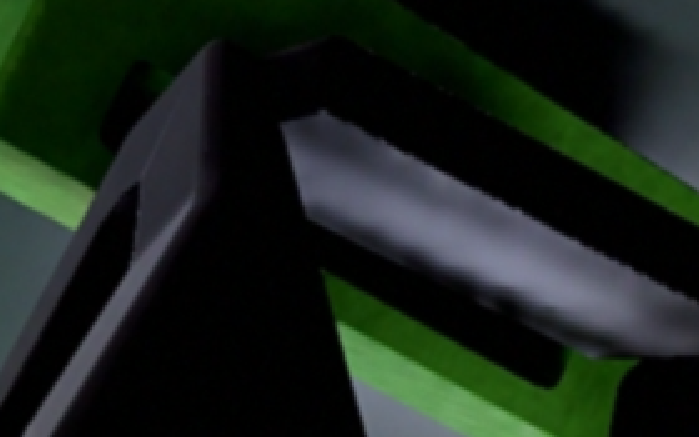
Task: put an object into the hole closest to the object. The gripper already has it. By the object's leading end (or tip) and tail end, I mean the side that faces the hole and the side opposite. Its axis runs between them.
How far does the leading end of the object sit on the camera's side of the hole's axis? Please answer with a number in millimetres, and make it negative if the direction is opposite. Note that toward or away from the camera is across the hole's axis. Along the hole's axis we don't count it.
-2.1

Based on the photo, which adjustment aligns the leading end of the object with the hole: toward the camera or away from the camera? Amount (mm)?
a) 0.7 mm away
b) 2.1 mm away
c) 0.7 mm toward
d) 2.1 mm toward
d

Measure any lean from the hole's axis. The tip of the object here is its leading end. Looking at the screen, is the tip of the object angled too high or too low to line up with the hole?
Too low

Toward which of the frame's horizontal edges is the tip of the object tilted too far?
Toward the bottom edge

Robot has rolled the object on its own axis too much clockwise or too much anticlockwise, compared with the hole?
anticlockwise

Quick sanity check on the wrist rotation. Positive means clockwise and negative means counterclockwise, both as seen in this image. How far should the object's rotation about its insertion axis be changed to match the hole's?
2°

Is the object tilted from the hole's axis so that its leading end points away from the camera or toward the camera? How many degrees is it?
away, 1°
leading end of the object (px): [390, 229]
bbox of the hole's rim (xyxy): [92, 54, 587, 396]
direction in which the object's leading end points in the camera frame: [-0.46, 0.10, 0.88]
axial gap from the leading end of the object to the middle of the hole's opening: 2.7 mm
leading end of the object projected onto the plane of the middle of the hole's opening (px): [376, 228]
